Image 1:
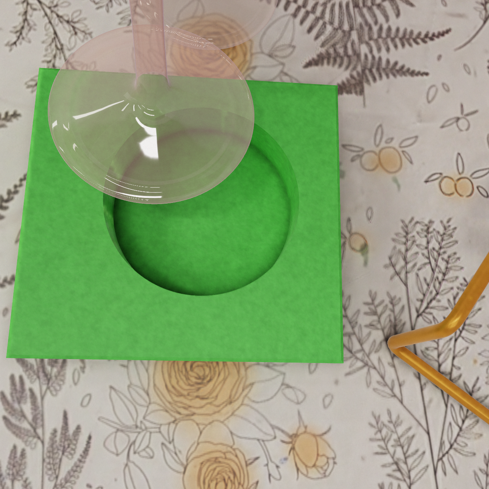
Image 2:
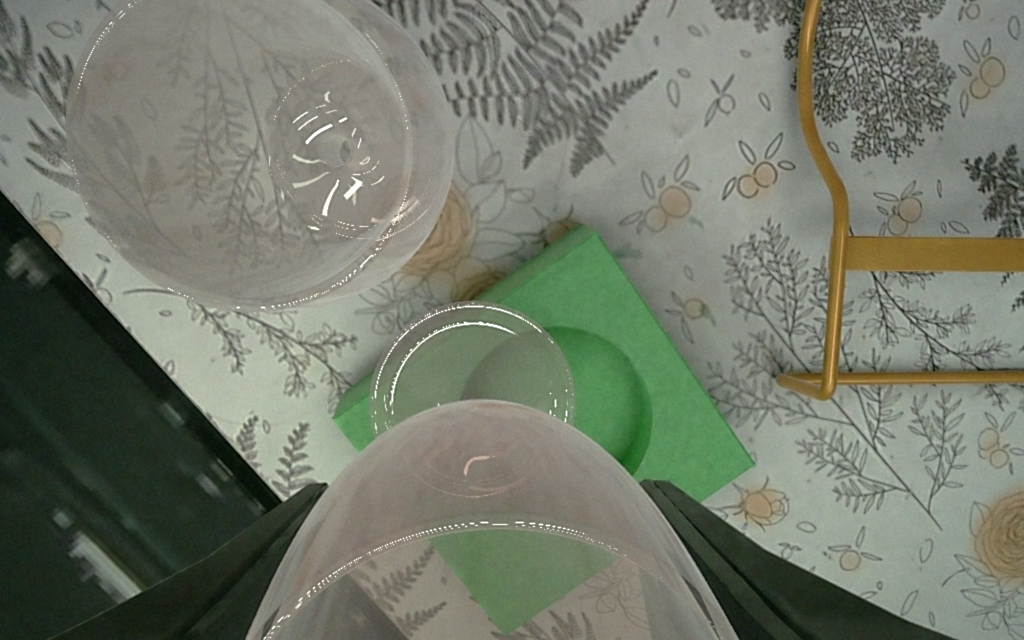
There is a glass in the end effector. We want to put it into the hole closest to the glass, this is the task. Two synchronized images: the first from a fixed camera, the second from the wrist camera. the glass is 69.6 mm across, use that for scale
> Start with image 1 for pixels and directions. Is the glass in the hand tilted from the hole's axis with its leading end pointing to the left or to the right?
Left
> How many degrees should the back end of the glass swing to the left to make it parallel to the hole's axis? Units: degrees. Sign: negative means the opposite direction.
+4
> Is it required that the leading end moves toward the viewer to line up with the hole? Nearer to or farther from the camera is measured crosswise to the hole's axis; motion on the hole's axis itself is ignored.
Yes
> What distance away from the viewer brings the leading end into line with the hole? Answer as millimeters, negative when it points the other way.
-29.3
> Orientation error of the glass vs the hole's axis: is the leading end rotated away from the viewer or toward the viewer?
Toward
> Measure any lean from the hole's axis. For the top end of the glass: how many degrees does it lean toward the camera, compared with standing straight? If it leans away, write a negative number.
-5°
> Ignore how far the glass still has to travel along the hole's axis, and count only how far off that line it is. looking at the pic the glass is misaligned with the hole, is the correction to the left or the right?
to the right
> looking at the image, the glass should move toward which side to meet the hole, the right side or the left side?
the right side
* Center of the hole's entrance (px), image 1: (202, 197)
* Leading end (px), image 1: (154, 111)
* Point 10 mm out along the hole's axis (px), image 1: (202, 189)
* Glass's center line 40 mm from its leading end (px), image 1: (148, 29)
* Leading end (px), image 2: (473, 403)
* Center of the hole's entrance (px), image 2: (555, 423)
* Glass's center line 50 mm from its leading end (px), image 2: (474, 433)
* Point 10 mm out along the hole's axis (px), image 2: (558, 432)
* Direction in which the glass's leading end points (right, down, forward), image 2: [-0.05, -0.07, 1.00]
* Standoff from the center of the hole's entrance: 12.3 mm
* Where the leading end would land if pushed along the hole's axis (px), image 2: (472, 393)
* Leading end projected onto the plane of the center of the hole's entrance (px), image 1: (157, 127)
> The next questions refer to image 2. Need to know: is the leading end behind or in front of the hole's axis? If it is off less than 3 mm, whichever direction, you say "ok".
In front
